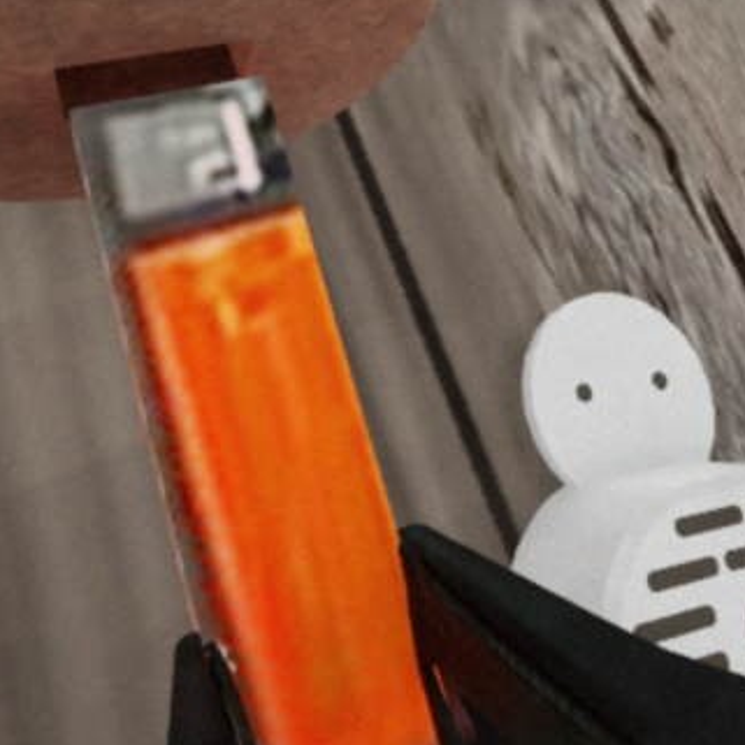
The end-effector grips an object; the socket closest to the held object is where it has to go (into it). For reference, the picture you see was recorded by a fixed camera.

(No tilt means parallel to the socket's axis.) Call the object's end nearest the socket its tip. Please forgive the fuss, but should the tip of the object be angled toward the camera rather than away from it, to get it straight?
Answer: No
